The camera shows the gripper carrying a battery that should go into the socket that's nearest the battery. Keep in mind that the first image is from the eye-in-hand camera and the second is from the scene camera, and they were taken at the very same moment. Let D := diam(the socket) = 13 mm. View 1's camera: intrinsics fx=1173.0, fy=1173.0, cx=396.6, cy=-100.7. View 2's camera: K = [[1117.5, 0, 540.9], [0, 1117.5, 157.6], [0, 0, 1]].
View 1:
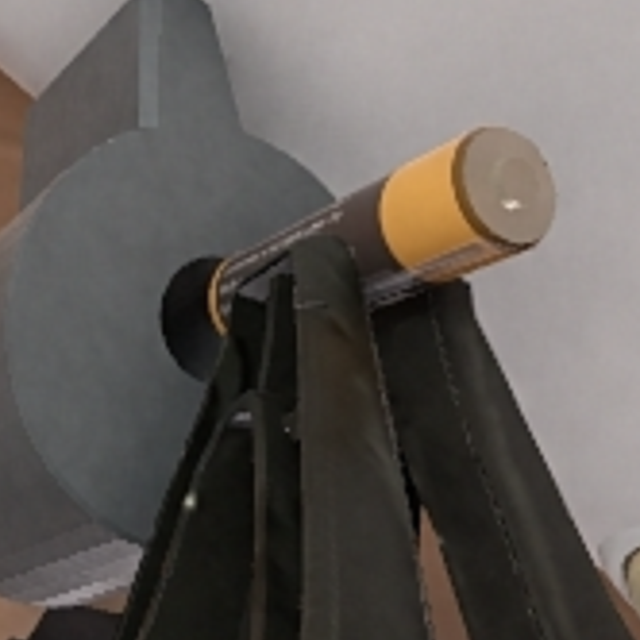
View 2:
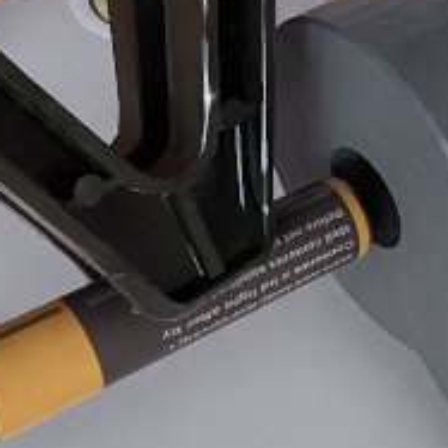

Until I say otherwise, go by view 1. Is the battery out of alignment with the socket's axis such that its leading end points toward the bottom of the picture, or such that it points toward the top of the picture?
Up
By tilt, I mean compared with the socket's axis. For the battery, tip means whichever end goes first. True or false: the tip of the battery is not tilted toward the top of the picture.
False
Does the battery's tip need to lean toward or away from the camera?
It needs to lean toward the camera.
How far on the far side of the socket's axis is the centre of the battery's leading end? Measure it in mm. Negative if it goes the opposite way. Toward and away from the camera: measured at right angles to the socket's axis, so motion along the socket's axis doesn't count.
3
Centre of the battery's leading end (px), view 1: (249, 302)
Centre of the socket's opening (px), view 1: (218, 319)
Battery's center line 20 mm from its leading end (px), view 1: (351, 256)
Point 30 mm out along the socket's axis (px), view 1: (380, 224)
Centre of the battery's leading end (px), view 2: (349, 213)
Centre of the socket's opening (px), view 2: (365, 198)
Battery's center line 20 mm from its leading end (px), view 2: (193, 289)
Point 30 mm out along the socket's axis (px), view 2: (123, 334)
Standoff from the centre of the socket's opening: 1 mm
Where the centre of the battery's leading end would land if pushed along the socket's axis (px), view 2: (357, 209)
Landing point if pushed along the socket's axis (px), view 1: (244, 305)
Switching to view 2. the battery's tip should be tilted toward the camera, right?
yes
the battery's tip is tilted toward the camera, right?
no
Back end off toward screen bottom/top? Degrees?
Toward screen top, 3°
